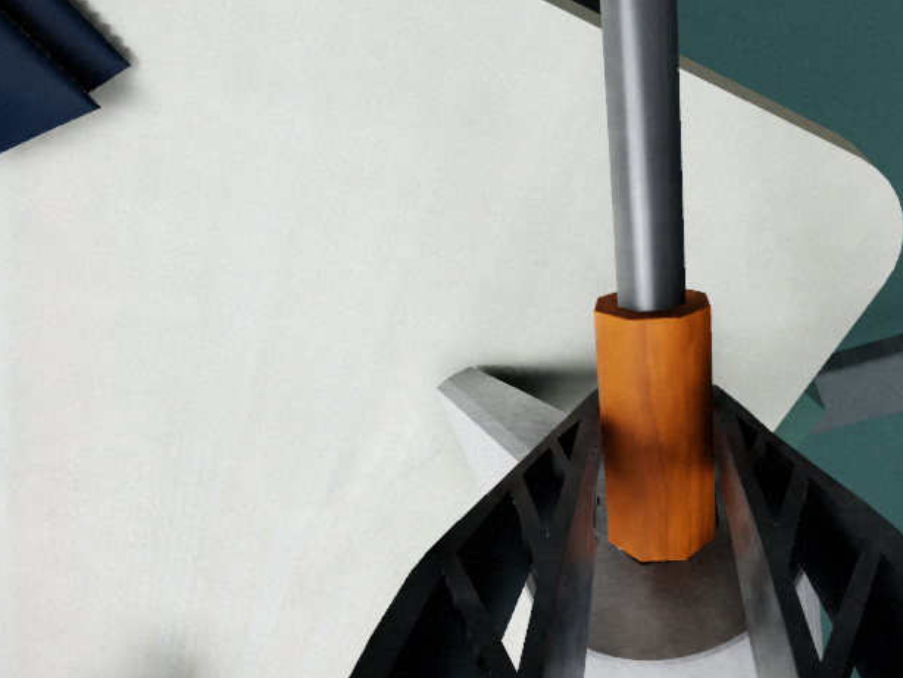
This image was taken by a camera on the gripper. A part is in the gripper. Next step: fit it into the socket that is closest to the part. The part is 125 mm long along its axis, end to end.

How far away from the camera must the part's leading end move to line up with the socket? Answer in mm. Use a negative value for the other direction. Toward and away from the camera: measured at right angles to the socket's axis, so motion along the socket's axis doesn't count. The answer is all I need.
6.5

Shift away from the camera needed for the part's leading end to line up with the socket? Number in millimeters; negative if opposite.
6.5

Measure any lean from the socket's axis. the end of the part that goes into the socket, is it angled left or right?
left

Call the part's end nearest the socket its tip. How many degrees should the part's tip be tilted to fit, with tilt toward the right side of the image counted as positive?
9.7°

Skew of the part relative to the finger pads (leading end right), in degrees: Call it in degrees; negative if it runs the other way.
-0.4

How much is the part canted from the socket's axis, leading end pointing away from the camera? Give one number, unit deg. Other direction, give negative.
-14.0

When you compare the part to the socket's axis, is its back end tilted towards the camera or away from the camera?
Away
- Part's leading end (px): (661, 526)
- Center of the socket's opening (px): (662, 514)
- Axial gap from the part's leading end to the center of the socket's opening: 4.6 mm
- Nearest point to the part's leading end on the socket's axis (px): (658, 496)
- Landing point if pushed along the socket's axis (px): (666, 545)
